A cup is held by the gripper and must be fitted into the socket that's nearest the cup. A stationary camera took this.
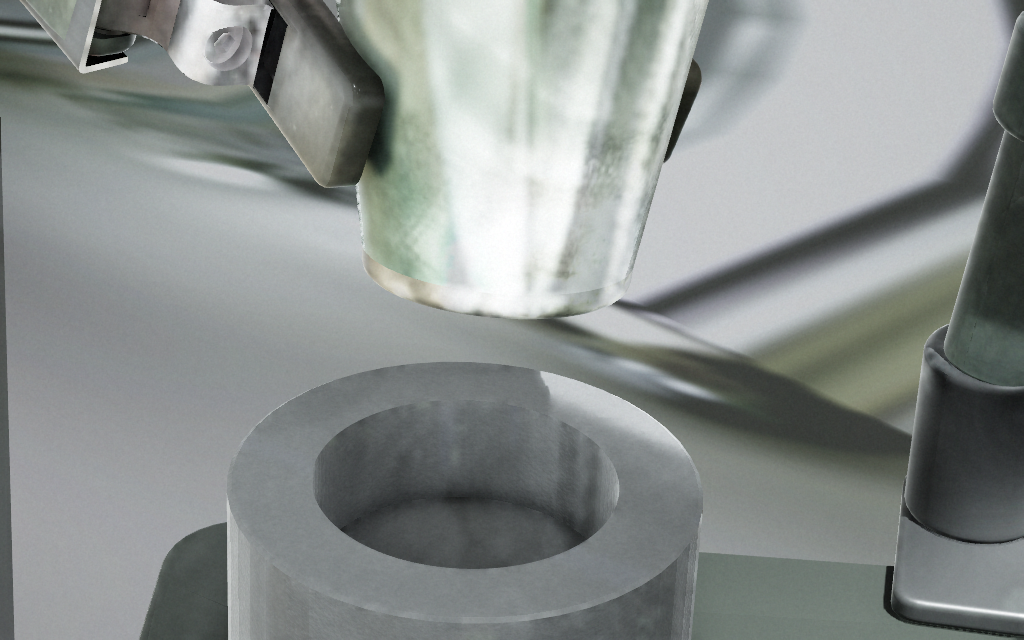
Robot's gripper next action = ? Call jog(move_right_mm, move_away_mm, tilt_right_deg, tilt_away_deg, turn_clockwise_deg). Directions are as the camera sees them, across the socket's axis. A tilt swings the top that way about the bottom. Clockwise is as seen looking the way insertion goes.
jog(-3.7, -13.8, -2, -11, 0)

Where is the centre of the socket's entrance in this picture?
(465, 480)

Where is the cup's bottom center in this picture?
(495, 278)

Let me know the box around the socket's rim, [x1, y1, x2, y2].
[311, 399, 618, 568]

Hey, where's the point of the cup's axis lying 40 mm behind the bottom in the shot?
(515, 55)

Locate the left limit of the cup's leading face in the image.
(361, 267)

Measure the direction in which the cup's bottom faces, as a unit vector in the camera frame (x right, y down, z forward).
[-0.09, 0.94, 0.32]

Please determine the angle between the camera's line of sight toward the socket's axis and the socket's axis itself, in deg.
57°

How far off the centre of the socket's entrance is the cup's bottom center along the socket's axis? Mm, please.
33.3 mm

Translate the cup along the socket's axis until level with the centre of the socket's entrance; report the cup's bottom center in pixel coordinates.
(488, 439)
